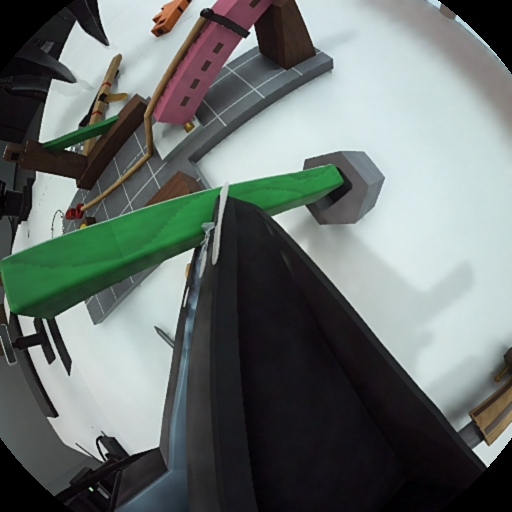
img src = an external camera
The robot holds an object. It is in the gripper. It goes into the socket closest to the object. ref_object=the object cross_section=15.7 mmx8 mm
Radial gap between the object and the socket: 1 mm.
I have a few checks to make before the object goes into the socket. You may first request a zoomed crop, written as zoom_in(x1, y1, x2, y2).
zoom_in(210, 90, 370, 250)
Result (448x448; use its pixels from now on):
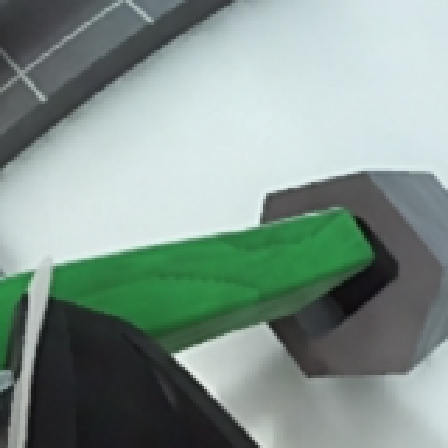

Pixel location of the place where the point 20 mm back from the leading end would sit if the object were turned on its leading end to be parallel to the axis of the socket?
(230, 288)

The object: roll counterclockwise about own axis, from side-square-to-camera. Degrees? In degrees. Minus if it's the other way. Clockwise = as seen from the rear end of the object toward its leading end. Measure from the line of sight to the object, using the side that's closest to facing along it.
18

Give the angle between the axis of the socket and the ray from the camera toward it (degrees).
27

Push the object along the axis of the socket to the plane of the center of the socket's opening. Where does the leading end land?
(334, 257)

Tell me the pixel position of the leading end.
(317, 261)

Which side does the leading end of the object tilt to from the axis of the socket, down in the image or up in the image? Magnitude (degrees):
1 deg down

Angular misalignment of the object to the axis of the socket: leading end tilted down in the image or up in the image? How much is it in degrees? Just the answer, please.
1 deg down

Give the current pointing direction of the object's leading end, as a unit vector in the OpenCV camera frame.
[0.70, -0.37, 0.61]

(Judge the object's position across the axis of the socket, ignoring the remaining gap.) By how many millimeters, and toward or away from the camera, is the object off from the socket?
1 mm toward the camera.

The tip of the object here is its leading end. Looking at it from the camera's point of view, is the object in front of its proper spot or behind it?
front

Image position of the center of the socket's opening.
(335, 280)

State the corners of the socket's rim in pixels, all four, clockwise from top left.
(273, 289), (355, 210), (404, 271), (315, 344)

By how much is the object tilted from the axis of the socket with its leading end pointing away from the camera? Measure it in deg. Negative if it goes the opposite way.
-1

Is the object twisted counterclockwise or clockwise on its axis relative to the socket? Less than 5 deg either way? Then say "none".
clockwise

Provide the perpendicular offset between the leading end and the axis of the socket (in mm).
3
